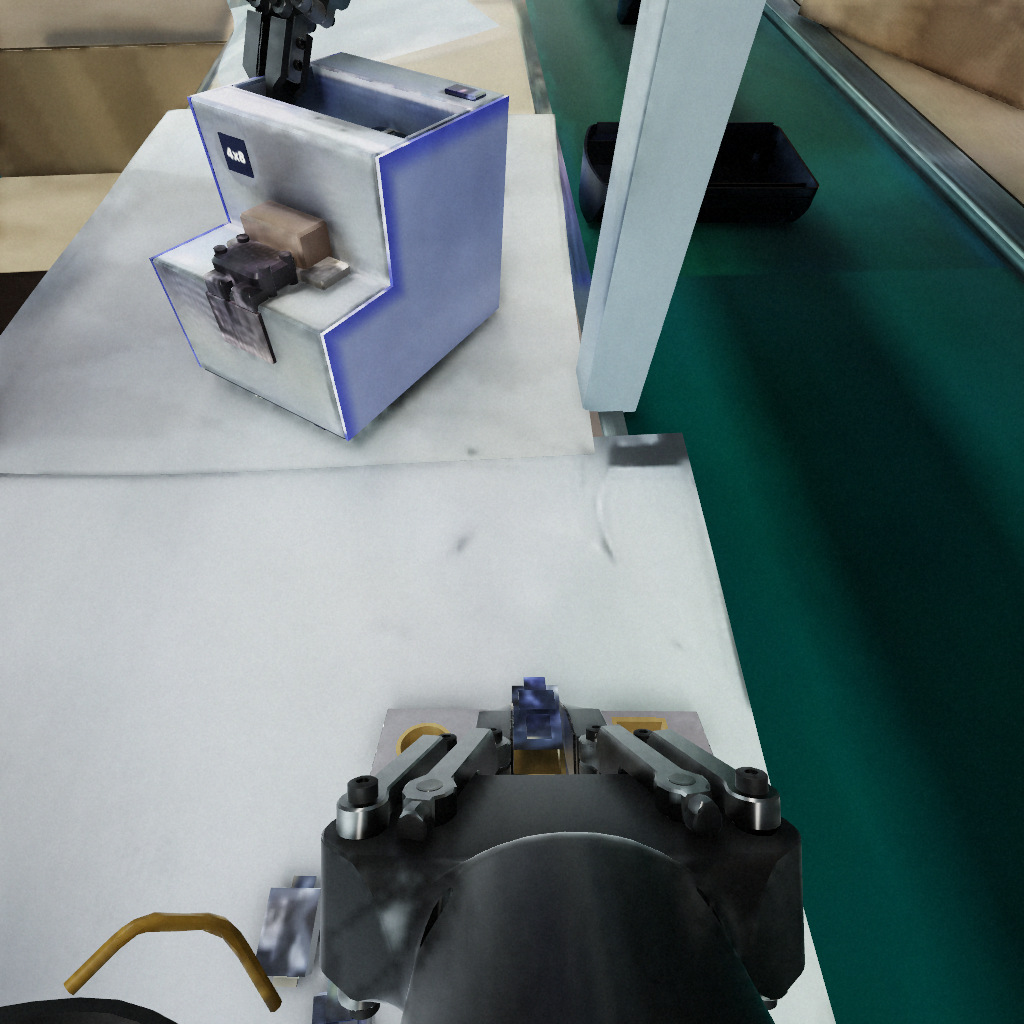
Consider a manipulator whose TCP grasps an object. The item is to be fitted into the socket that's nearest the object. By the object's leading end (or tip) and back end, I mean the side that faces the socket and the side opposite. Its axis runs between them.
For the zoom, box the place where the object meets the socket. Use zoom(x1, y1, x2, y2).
zoom(470, 690, 600, 820)
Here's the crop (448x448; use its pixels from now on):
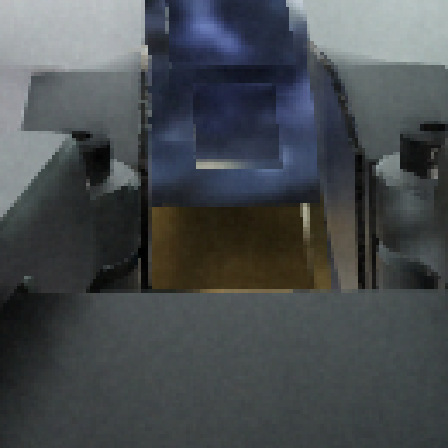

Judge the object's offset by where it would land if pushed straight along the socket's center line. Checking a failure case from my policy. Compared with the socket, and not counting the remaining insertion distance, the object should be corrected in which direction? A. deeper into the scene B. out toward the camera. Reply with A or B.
A

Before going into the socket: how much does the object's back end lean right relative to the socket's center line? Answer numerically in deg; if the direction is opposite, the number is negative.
-0.2
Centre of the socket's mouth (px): [224, 192]
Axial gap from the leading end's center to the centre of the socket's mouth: 14.4 mm

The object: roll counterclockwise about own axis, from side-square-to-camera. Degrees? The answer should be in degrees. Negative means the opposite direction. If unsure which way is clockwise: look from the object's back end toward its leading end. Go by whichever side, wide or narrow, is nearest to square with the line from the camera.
4.6
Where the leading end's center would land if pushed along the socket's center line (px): [224, 208]
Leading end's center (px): [227, 120]

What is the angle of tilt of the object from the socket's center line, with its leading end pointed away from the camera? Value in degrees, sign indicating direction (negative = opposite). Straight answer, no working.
-4.8
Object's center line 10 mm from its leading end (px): [229, 50]
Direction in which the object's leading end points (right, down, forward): [-0.01, 0.93, 0.36]
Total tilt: 4.8 degrees
